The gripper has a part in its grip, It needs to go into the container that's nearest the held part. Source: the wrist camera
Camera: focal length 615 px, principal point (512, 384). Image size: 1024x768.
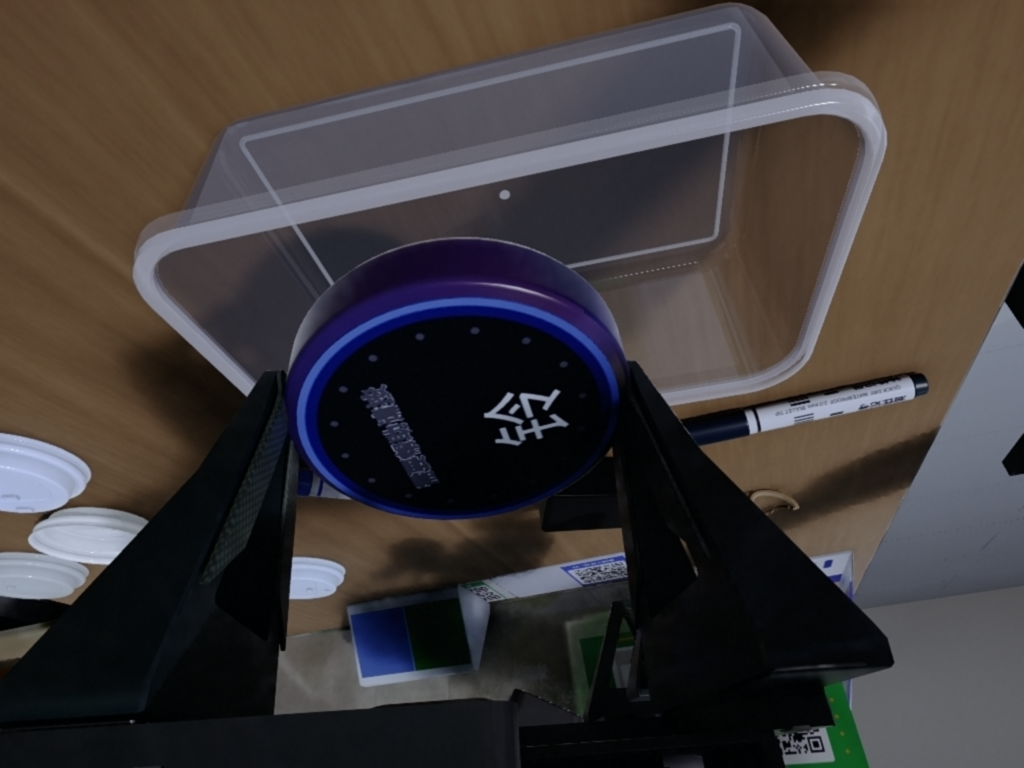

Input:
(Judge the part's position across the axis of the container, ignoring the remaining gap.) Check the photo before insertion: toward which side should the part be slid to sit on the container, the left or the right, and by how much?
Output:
The right, 17.7 mm

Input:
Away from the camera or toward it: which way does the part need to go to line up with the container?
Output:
away

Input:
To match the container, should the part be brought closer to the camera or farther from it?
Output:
Farther

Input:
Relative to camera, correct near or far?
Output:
Far

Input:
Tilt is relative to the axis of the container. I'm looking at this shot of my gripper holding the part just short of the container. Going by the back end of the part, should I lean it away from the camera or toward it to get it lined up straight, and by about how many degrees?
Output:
Away from the camera, 15°

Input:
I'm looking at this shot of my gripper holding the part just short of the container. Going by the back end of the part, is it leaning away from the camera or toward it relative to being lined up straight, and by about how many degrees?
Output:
Toward the camera, 15°

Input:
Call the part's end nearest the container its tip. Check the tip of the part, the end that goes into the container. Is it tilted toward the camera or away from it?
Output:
Away from it
